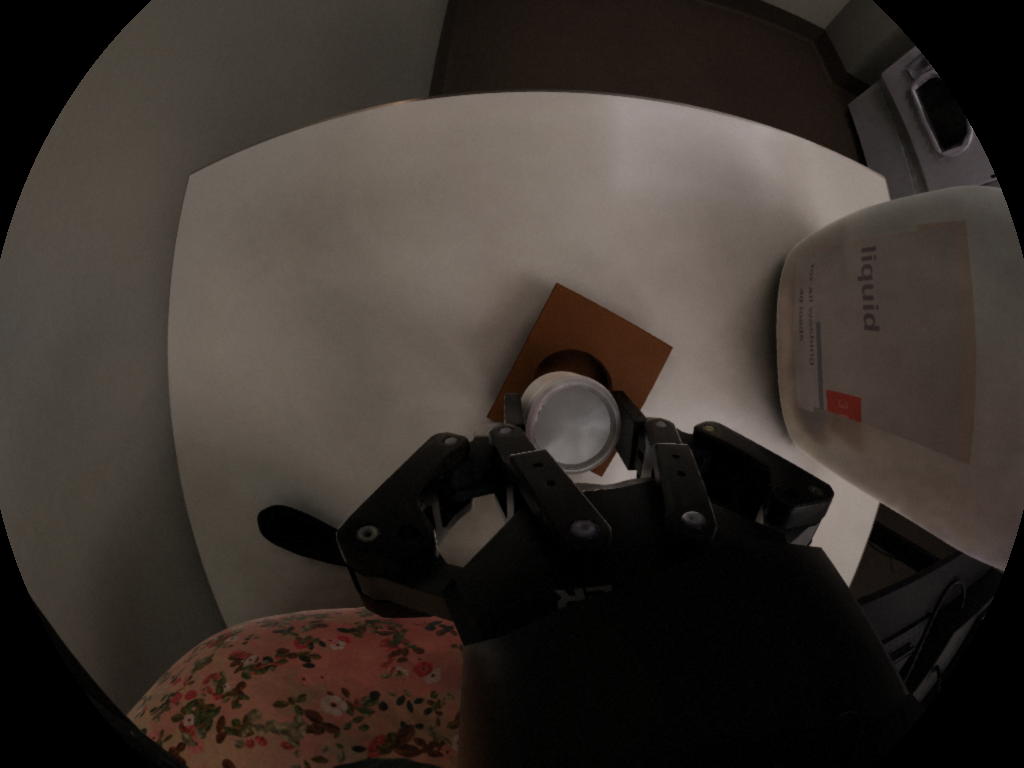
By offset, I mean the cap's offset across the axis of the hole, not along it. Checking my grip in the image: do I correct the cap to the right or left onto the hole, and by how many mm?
Right, 6.1 mm
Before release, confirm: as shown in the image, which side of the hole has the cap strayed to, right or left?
Left
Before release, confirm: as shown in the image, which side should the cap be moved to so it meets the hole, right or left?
Right
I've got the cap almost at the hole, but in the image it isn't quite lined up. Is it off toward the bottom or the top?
bottom
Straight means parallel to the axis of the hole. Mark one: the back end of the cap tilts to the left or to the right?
right
